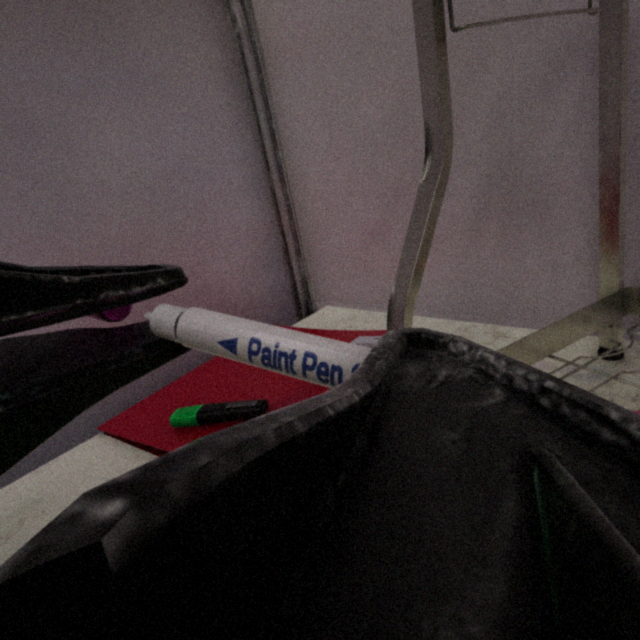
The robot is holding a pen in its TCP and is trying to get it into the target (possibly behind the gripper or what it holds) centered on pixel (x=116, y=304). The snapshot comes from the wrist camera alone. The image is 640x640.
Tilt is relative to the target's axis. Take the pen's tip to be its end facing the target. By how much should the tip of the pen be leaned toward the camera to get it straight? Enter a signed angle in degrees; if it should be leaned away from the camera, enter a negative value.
-13.0°
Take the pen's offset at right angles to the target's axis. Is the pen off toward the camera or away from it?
toward
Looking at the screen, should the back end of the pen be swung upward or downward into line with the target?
upward
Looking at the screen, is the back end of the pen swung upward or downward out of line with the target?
downward
